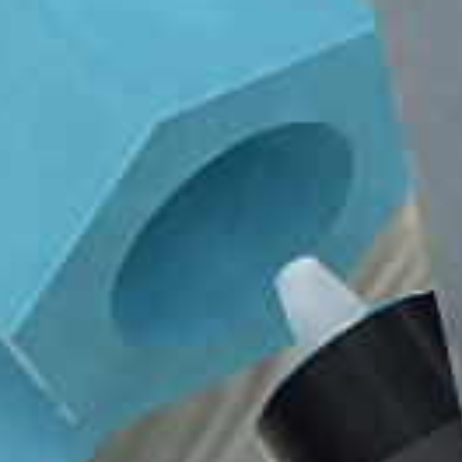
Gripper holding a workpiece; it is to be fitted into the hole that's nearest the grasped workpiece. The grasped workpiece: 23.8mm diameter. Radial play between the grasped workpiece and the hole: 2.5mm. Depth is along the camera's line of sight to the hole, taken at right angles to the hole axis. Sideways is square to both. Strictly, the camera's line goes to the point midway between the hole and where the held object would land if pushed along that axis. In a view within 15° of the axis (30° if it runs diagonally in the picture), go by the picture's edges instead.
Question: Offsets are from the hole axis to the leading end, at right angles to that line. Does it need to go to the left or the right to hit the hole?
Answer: left
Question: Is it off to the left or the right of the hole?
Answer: right
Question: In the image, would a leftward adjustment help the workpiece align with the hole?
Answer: Yes
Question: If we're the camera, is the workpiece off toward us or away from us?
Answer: toward us
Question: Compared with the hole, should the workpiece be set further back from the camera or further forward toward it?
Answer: Further back
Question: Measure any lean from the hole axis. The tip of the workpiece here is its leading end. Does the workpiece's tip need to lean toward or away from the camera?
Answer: It needs to lean away from the camera.
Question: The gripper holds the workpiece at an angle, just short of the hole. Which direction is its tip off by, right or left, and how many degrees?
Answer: Right, 7.3 degrees
